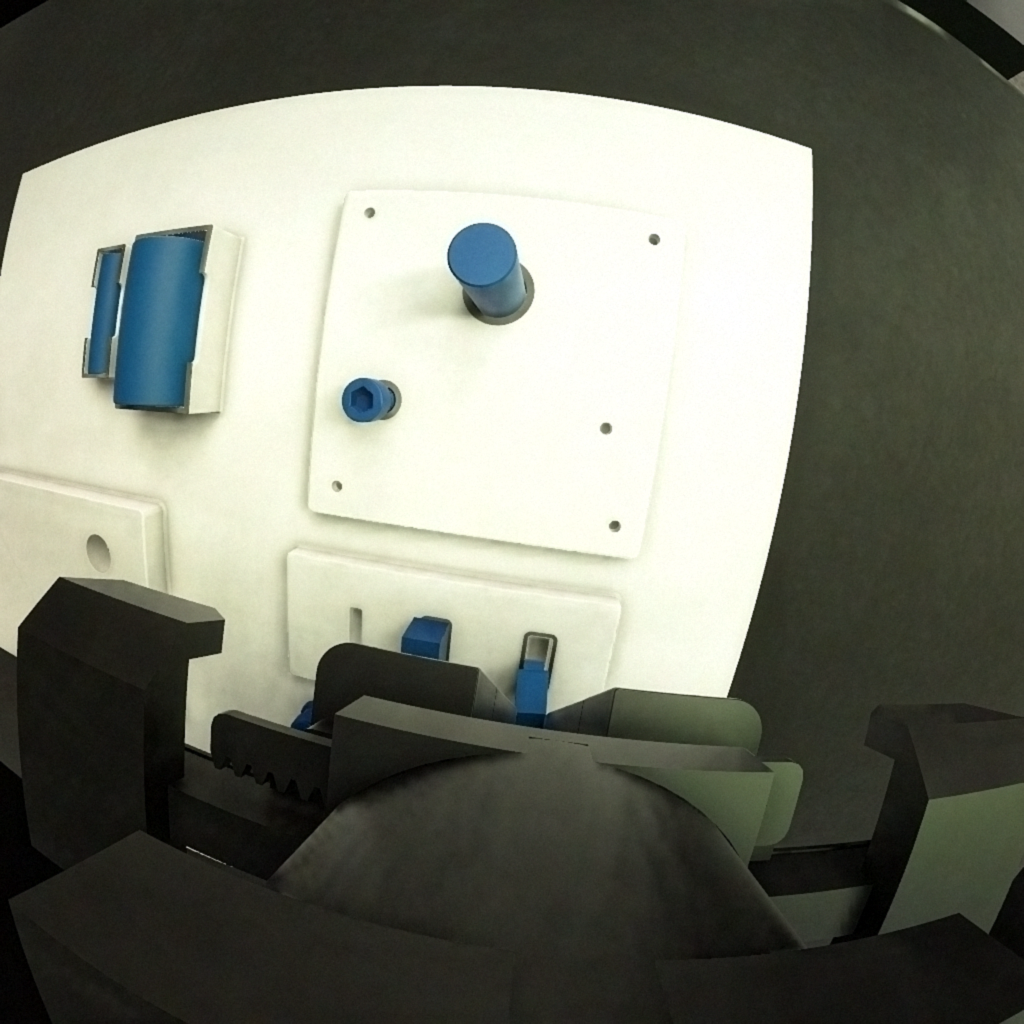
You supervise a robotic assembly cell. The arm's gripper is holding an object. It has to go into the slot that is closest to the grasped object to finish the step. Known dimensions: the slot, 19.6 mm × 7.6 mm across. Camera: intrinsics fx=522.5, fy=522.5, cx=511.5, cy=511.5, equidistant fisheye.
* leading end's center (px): (533, 682)
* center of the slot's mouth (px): (536, 663)
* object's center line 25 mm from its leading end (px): (529, 724)
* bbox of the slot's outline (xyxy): [521, 636, 552, 689]
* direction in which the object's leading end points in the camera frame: [0.09, -0.21, 0.97]
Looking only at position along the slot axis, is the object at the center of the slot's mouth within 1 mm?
no
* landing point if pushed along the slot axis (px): (533, 678)
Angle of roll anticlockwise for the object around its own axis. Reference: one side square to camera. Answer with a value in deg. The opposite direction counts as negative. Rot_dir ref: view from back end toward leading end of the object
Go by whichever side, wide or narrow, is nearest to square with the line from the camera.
+2.7
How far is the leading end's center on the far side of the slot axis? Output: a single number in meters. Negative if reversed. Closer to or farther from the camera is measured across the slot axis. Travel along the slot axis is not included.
+0.0060
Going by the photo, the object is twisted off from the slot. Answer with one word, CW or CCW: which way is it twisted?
CCW
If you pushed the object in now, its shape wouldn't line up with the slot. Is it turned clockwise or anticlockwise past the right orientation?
It's turned anticlockwise past it.
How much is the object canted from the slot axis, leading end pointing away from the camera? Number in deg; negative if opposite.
-0.4
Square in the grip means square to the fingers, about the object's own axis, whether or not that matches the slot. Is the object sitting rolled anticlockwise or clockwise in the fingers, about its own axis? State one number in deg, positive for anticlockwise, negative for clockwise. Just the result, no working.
+6.4
